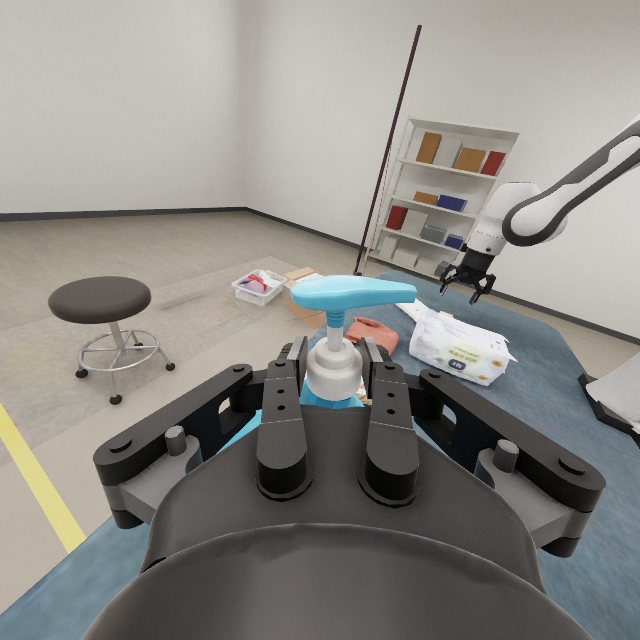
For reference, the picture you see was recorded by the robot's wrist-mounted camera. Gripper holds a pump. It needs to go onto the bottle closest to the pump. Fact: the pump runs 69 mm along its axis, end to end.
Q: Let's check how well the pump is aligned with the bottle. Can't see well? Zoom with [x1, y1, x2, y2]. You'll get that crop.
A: [280, 230, 450, 400]
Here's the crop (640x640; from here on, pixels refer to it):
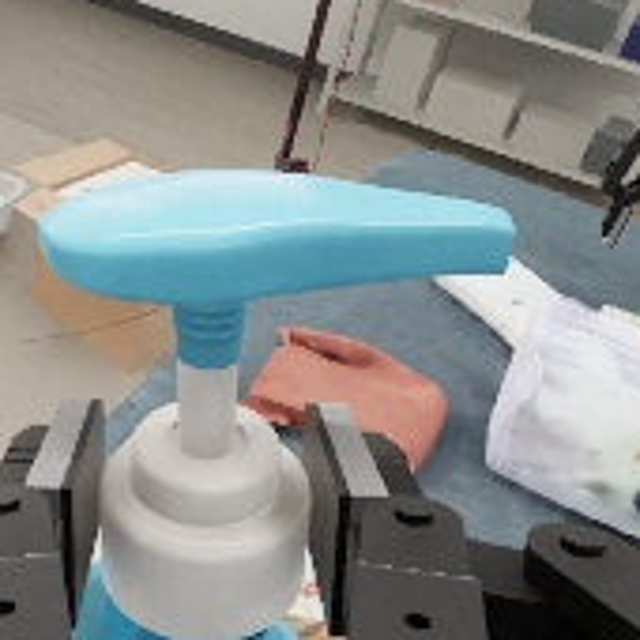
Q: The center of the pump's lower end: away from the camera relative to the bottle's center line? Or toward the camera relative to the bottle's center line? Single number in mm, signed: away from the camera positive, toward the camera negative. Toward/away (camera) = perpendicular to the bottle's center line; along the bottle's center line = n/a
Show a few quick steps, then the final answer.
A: Leading end at (202, 562), bottle at (198, 580)
Gap along the axis ≈ 4.3 mm
Pushed straight on, it lands at (196, 579)
Its miss has a component of 0.4 px away from the camera
Scale that way ≈ 4.14 px/mm
Offset = 0.4 / 4.14 = 0.1 mm
Answer: 0.1
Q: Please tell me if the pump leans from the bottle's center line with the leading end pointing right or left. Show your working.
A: Leading end at (202, 562)
50 mm back along its center line: (209, 312)
If it were straight, that would be at (277, 324)
The difference has a component of 68.3 px left
At about 6.85 px/mm, that's 68.3 / 6.85 = 10.0 mm
Its rear end leans asin(10.0 / 50) = 12° that way, so its leading end points right
Answer: Right
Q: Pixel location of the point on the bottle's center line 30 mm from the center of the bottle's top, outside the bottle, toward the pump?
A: (239, 452)
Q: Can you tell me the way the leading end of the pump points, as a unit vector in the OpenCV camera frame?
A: [0.01, 0.86, 0.51]
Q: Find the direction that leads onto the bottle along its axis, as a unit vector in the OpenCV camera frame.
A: [-0.19, 0.83, 0.53]
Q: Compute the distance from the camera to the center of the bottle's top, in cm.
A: 16.6 cm
